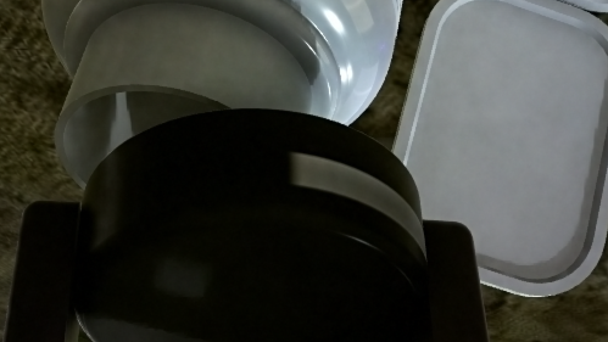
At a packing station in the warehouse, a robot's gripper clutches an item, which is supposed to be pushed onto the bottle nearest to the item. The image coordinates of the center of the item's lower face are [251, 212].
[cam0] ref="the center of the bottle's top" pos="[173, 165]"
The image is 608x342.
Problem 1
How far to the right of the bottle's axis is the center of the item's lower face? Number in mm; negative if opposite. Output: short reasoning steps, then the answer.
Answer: Leading end at [251, 212], bottle at [173, 165]
Gap along the axis ≈ 8.7 mm
Pushed straight on, it lands at [265, 154]
Its miss has a component of 86.0 px to the right
Scale that way ≈ 7.94 px/mm
Offset = 86.0 / 7.94 = 10.8 mm
So: 10.8
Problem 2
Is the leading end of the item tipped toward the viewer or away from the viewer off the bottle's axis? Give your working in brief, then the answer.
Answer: Leading end at [251, 212]
10 mm back along its center line: [251, 284]
If it were straight, that would be at [233, 283]
The difference has a component of 2.0 px toward the viewer
At about 4.43 px/mm, that's 2.0 / 4.43 = 0.5 mm
Its rear end leans asin(0.5 / 10) = 3° that way, so its leading end points away from the viewer
So: away
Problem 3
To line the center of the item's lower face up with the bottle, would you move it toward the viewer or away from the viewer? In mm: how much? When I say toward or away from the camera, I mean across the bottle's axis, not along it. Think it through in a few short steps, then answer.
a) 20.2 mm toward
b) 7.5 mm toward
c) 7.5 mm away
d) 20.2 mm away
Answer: Leading end at [251, 212], bottle at [173, 165]
Gap along the axis ≈ 8.7 mm
Pushed straight on, it lands at [265, 154]
Its miss has a component of 34.5 px toward the viewer
Scale that way ≈ 4.59 px/mm
Offset = 34.5 / 4.59 = 7.5 mm
So: c
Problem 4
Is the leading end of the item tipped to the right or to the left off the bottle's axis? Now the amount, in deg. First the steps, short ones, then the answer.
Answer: Leading end at [251, 212]
10 mm back along its center line: [251, 284]
If it were straight, that would be at [233, 283]
The difference has a component of 16.9 px to the right
At about 8.78 px/mm, that's 16.9 / 8.78 = 1.9 mm
Its rear end leans asin(1.9 / 10) = 11° that way, so its leading end points to the left
So: 11° left
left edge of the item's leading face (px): [82, 194]
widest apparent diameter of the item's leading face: 337 px
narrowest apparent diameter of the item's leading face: 193 px
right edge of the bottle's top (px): [292, 198]
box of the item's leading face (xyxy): [83, 105, 419, 298]
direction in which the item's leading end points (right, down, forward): [0.00, -0.78, 0.63]
